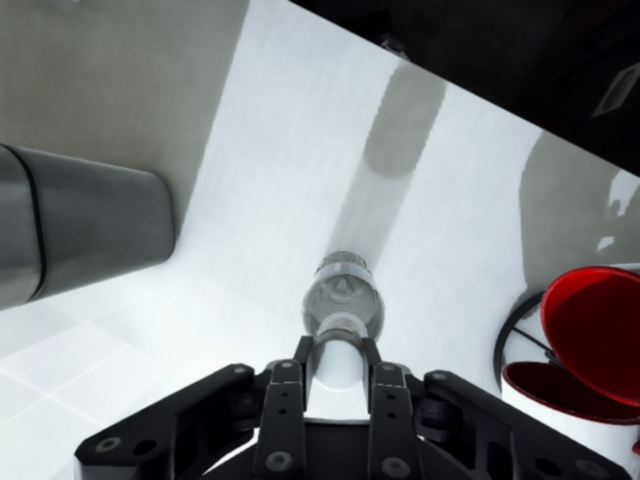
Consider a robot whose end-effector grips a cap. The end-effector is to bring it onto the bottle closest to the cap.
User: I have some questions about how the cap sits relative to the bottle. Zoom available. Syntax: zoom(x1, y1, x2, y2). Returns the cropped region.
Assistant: zoom(270, 290, 380, 400)
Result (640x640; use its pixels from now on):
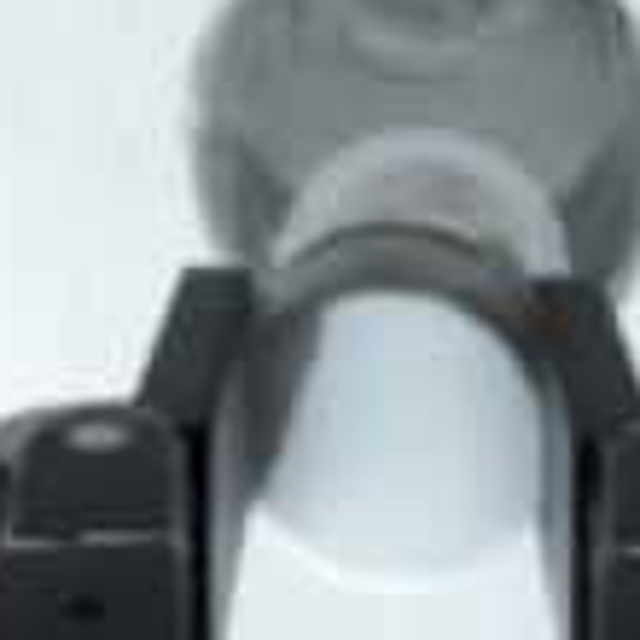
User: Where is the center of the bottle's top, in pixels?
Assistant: (422, 273)
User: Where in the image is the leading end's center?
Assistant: (395, 368)
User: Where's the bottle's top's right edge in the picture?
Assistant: (570, 282)
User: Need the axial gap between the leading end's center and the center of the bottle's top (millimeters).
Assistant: 20
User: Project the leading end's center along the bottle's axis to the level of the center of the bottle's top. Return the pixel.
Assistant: (399, 279)
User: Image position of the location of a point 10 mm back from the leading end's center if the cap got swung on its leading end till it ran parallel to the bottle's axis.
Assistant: (392, 419)
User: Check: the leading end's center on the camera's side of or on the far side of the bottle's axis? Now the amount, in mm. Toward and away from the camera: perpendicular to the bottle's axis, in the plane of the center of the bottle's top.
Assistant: 1 mm to the far side
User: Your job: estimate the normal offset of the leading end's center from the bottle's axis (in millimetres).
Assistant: 3
